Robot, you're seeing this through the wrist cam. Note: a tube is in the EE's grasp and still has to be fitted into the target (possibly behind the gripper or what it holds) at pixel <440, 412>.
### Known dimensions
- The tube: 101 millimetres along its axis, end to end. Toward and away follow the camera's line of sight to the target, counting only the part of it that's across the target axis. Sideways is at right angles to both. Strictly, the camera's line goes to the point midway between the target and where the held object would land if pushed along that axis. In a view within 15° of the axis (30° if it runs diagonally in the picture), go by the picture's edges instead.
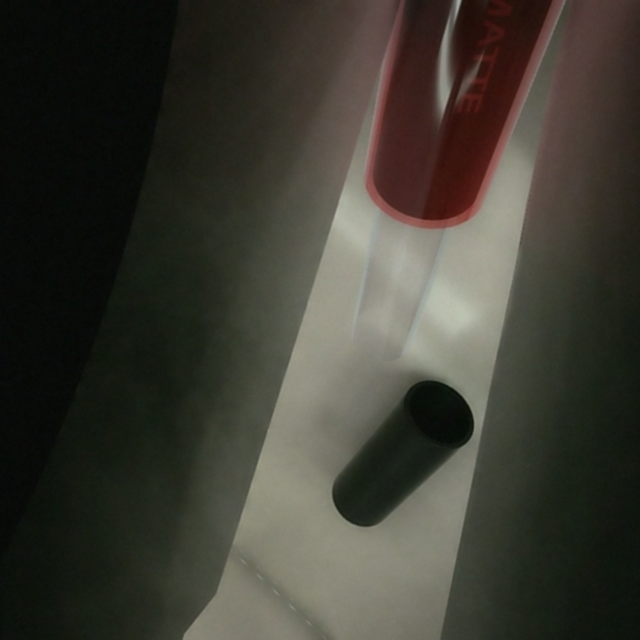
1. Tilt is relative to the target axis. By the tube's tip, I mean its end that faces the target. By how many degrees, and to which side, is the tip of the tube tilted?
9° to the right
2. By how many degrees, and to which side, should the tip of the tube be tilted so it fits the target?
9° to the left
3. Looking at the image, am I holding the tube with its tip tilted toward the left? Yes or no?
No
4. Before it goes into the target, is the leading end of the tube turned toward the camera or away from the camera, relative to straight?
away
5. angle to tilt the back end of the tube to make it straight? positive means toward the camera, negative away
-13°
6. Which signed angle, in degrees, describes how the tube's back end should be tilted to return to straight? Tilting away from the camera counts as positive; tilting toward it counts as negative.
+13°
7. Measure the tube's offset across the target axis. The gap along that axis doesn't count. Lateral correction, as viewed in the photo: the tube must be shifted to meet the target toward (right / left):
Right
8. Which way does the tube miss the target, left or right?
left
